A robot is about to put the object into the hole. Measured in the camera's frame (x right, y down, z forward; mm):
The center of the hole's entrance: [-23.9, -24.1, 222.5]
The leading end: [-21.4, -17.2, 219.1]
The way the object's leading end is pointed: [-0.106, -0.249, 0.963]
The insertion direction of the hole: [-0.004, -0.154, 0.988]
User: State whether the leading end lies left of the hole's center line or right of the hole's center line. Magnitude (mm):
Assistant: Right, 2.5 mm
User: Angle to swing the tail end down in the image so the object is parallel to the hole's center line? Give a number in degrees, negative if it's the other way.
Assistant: -6
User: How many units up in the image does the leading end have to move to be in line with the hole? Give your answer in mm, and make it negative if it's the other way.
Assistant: 6.2
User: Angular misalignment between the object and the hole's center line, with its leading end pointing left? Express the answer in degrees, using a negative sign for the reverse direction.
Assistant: 6
